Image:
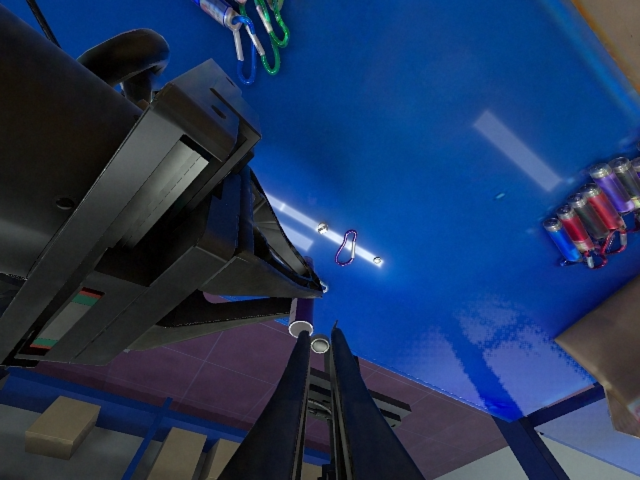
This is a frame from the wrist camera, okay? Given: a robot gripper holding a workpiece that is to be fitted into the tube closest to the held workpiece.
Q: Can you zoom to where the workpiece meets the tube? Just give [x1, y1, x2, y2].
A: [260, 270, 360, 370]
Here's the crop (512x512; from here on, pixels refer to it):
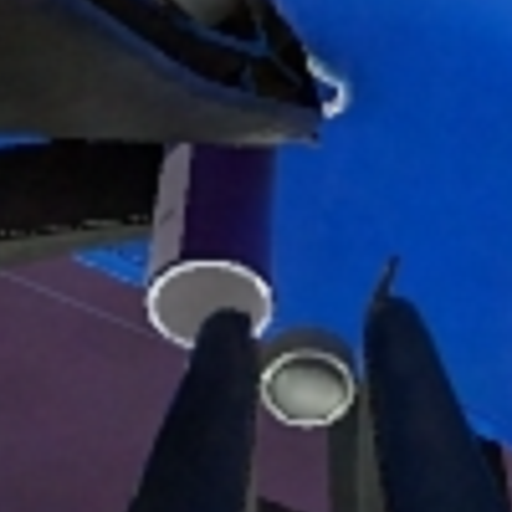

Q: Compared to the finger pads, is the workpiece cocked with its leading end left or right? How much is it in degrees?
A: Unclear from this view: somewhere between 19° left and 11° right. I'd look again from closer, or from another side.

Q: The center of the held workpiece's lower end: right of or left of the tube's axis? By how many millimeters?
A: 9.3 mm right

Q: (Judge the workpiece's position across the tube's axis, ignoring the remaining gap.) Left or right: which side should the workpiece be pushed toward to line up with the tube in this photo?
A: left

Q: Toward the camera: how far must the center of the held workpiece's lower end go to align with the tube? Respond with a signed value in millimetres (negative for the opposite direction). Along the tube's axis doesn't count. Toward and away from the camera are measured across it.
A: -2.8

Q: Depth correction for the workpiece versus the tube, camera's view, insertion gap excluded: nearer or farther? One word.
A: farther

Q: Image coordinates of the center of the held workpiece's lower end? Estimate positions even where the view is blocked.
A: (307, 362)

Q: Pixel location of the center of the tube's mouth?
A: (210, 305)

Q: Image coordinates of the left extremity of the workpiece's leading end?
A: (258, 360)

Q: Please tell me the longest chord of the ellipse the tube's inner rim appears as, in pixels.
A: 111

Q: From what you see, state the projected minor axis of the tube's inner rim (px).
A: 77

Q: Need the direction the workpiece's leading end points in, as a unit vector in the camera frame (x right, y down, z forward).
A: [0.01, -0.31, 0.95]

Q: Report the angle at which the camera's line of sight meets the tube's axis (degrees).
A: 50

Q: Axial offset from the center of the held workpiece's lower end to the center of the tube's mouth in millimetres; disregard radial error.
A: 8.3 mm

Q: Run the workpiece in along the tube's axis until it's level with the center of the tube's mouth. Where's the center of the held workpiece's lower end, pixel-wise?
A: (307, 287)
